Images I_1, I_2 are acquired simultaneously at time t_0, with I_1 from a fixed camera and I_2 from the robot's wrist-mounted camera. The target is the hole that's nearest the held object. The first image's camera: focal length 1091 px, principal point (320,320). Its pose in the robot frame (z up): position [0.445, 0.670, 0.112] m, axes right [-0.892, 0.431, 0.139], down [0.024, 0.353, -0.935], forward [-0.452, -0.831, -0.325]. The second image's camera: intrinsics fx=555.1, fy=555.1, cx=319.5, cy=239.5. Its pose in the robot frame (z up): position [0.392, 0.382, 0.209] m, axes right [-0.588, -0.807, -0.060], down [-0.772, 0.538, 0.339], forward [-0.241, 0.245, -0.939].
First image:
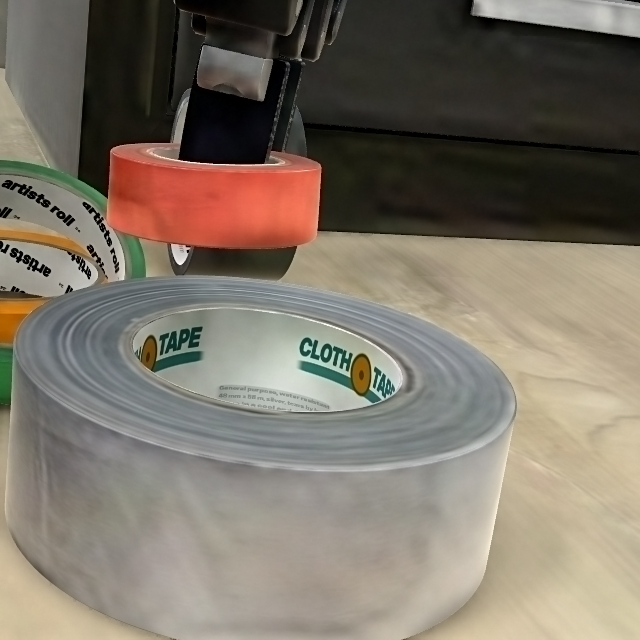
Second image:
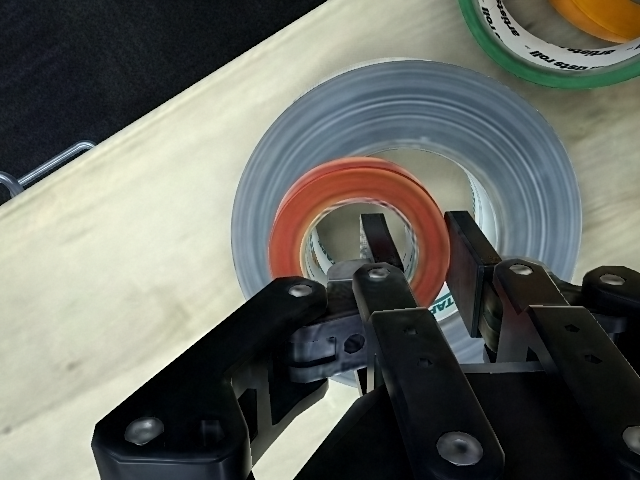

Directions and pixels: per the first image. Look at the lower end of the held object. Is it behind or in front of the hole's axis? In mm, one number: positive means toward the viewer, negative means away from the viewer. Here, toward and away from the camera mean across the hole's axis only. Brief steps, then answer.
The first image: leading end at (211,228), hole at (267,355)
The second image: leading end at (356,238), hole at (401,243)
Let g be the gap along the axis, d the offset away from the first image's camera, and s the offset to the right in the first image
s ≈ -19.1 mm
In the first image it looks 30.5 mm out along the axis: 0.93 g + 0.36 d + 0.01 s = 30.5
In the second image it looks -13.7 mm across the axis (right is positive): 1.0 d - 0.04 s = -13.7
Solving: g = 38.6 mm, d = -14.5 mm
=> 14.5
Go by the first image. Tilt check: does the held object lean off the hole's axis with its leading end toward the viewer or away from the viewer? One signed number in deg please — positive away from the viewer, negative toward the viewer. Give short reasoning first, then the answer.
If it were straight, the held object would be seen about 75° from end-on
It's seen about 80° from end-on
Its tail end leans 80 - 75 = 5° away from the viewer, so its leading end points toward the viewer
=> -5
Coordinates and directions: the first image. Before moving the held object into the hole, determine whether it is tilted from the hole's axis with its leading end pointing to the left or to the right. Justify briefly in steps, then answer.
Leading end at (211,228)
10 mm back along its center line: (214,189)
If it were straight, that would be at (216,190)
The difference has a component of 1.9 px to the left
At about 3.95 px/mm, that's 1.9 / 3.95 = 0.5 mm
Its tail end leans asin(0.5 / 10) = 3° that way, so its leading end points to the right
=> Right
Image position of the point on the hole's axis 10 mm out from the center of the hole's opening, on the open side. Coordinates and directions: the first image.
(272,322)
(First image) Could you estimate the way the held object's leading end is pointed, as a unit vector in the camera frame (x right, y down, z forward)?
[-0.09, 0.97, 0.25]
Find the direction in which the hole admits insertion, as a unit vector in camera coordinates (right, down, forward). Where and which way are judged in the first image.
[-0.14, 0.94, 0.33]
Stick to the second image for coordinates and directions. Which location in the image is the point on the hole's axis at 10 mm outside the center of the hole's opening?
(403,252)
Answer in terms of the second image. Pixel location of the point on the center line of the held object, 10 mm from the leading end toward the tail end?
(358,247)
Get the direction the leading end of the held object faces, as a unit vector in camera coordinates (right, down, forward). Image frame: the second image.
[-0.01, -0.28, 0.96]
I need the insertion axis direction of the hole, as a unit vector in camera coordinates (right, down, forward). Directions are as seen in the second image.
[0.06, -0.34, 0.94]
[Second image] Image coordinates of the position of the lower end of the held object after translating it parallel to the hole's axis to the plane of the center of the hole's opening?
(356,205)
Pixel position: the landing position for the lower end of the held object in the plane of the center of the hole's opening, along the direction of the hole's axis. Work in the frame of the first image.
(196,366)
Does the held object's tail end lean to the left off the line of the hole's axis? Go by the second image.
No
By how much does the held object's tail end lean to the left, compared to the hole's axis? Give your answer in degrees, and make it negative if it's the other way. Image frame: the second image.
-5
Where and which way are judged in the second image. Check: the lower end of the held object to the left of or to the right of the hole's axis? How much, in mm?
Left, 15.6 mm
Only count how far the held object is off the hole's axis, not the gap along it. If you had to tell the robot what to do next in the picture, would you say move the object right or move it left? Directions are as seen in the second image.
I'd say move it right.
